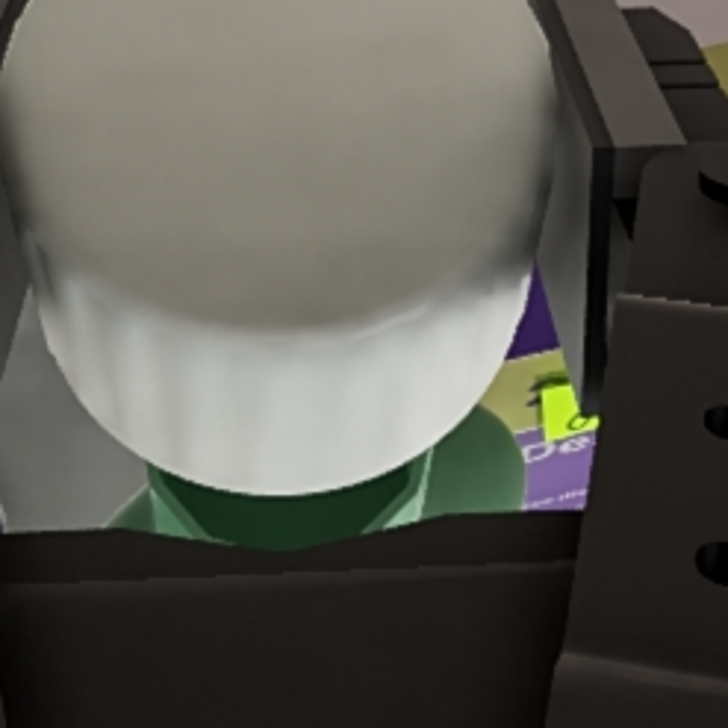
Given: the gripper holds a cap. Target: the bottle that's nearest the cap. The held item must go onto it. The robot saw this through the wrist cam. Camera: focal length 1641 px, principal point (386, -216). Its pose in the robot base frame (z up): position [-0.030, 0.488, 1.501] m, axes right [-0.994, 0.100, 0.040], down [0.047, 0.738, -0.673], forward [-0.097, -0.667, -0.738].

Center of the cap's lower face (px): (284, 257)
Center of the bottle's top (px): (288, 414)
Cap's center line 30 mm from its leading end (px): (282, 99)
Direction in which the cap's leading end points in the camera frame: [-0.05, 0.62, 0.78]
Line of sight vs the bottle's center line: 21°
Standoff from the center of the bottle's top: 68.4 mm
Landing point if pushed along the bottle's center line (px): (287, 517)

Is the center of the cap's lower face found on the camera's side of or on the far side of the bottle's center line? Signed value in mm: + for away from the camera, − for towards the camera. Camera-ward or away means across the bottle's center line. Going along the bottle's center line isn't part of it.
-12.6

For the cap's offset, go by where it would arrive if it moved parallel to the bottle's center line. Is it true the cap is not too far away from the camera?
Yes

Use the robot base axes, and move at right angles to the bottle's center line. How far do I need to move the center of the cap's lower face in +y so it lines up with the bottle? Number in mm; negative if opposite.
-12.5

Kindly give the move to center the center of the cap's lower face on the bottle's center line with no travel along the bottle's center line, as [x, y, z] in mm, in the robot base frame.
[-0.9, -12.5, 0.0]

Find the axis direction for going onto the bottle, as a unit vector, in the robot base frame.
[0.00, 0.00, -1.00]

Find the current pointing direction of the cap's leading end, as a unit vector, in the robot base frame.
[0.00, -0.07, -1.00]

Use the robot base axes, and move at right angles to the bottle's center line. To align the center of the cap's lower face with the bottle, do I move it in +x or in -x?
-x

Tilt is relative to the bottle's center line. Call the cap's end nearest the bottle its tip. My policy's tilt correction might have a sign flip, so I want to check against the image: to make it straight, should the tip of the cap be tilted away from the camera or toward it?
The tip should be tilted toward the camera.
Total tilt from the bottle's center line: 4°
